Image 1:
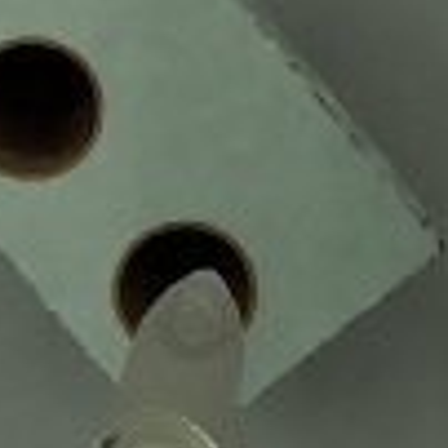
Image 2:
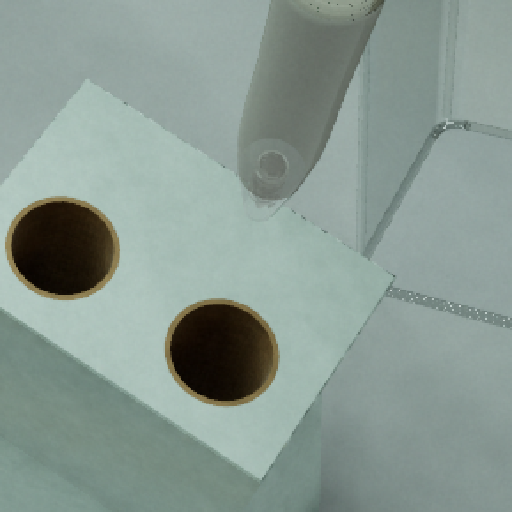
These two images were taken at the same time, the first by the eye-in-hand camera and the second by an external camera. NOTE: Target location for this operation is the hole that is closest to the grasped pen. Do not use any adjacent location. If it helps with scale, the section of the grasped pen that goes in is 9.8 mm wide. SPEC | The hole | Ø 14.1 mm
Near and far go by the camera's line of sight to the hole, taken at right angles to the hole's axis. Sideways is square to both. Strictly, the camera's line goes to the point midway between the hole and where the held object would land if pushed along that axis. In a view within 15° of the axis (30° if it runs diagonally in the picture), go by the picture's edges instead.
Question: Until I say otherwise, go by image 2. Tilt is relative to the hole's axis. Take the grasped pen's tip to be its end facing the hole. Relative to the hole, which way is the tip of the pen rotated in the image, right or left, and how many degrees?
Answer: Right, 3 degrees
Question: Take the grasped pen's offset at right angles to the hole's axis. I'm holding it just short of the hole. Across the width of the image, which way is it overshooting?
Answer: To the left.
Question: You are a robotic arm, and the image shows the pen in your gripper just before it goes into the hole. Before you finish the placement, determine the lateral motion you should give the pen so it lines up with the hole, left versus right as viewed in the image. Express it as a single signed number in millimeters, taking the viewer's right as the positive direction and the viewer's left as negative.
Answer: +4 mm
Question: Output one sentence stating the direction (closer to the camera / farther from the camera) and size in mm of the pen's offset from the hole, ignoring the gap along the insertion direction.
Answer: The pen is 6 mm farther from the camera.
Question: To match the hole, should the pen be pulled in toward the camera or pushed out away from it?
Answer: Pulled in
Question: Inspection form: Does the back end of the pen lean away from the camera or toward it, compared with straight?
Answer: The back end leans 5° toward the camera.
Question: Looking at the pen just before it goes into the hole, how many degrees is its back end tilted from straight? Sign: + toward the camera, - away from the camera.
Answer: +5°
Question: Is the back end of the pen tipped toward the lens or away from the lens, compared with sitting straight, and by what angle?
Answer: Toward the lens, 5°
